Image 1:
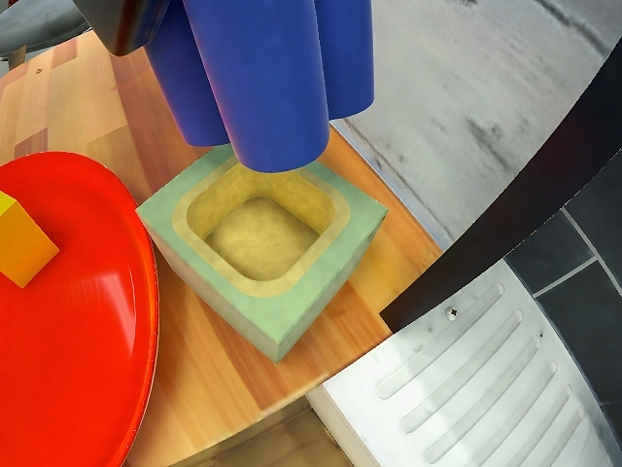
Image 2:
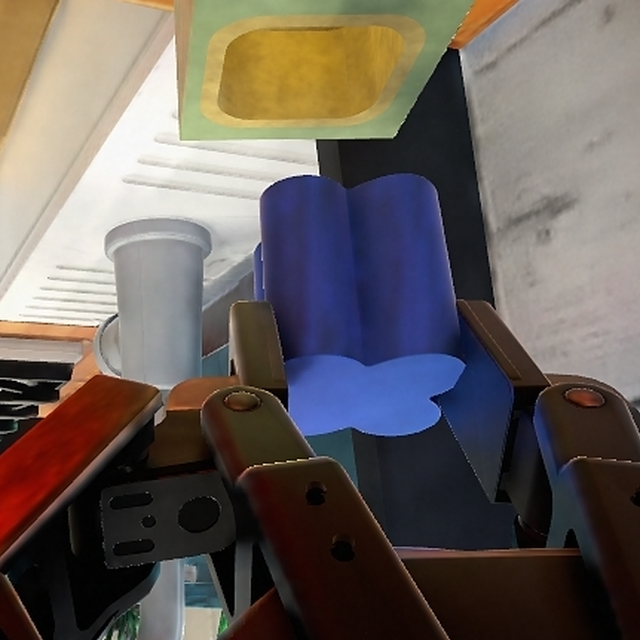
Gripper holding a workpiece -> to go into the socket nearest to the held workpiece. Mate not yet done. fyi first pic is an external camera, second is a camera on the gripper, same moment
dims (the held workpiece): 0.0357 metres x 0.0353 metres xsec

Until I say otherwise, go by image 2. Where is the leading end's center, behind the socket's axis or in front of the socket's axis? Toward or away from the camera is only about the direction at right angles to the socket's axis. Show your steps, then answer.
Image 2: leading end at (340, 229), socket at (305, 77)
Image 1: leading end at (276, 110), socket at (260, 210)
Let g be the gap along the axis, d the offset away from image 2's camera, and s the offset to the right in image 2
s ≈ 4.6 mm
In image 2 it looks 31.1 mm out along the axis: 0.86 g + 0.5 d - 0.01 s = 31.1
In image 1 it looks 4.0 mm across the axis (right is positive): 0.86 d + 0.52 s = 4.0
Solving: g = 35.1 mm, d = 1.9 mm
Final answer: Behind
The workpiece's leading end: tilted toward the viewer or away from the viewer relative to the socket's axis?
Away
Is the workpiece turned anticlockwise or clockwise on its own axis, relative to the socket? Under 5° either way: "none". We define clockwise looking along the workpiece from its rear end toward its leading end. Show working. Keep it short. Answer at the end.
Across its leading end, its midline runs from (255, 229) to (425, 228)
Matched to the socket, that would run from (256, 226) to (424, 231)
So it's rolled about 3° anticlockwise
Final answer: none
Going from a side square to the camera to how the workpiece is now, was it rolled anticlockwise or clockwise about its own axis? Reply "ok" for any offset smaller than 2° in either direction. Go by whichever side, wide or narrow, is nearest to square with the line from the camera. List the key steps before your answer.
Across its leading end, its midline runs from (255, 229) to (425, 228)
Square to the camera, that would run from (256, 239) to (427, 217)
So it's rolled about 12° clockwise
Final answer: Clockwise
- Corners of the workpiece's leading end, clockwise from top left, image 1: (170, 138), (268, 68), (386, 91), (290, 187)
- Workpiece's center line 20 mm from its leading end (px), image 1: (257, 24)
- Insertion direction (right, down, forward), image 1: [-0.11, 0.50, 0.86]
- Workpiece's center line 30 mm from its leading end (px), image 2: (353, 355)
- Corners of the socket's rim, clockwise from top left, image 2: (229, 26), (415, 25), (368, 118), (213, 120)
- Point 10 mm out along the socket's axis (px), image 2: (309, 119)
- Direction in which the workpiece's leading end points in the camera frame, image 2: [0.00, -0.88, 0.48]
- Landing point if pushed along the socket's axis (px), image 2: (327, 78)
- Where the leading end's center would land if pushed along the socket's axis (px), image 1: (273, 201)
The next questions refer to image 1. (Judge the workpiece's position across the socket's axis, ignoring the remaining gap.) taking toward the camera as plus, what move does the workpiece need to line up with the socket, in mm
+3.1 mm
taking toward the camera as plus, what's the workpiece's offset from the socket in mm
-3.1 mm
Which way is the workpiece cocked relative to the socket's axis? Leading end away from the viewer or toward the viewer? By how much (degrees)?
Toward, 8°
